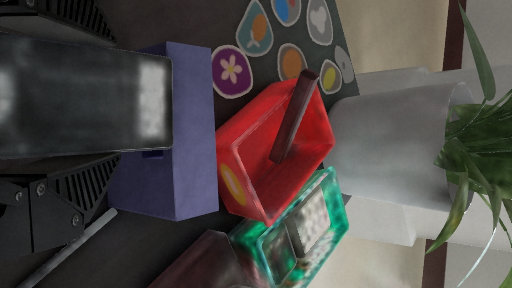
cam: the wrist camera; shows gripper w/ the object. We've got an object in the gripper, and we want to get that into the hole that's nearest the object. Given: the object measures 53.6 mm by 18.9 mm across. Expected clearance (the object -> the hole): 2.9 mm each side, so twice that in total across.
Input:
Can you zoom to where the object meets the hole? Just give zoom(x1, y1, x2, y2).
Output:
zoom(0, 0, 280, 280)
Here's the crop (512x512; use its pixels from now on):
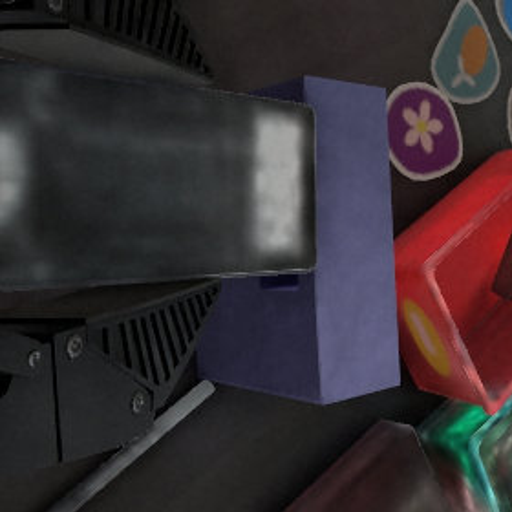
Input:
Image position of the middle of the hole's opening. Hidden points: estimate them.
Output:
(274, 207)
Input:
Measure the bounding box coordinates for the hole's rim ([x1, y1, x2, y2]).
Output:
[251, 123, 298, 291]
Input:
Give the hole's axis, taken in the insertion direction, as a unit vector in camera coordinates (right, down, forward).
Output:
[0.66, -0.06, 0.75]
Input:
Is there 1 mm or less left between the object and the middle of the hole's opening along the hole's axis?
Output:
no
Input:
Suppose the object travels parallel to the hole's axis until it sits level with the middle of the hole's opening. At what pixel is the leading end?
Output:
(316, 189)
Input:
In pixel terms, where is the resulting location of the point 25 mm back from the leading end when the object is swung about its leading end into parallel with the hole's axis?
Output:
(234, 187)
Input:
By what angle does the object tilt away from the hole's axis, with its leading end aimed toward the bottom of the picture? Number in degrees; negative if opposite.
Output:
1
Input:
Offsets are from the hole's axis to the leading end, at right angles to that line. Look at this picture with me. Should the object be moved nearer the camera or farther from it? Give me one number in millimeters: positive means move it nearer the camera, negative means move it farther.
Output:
-24.8 mm
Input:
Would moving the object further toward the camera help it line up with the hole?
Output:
No
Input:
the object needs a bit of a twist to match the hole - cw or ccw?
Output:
ccw
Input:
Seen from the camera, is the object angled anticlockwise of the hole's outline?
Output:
No
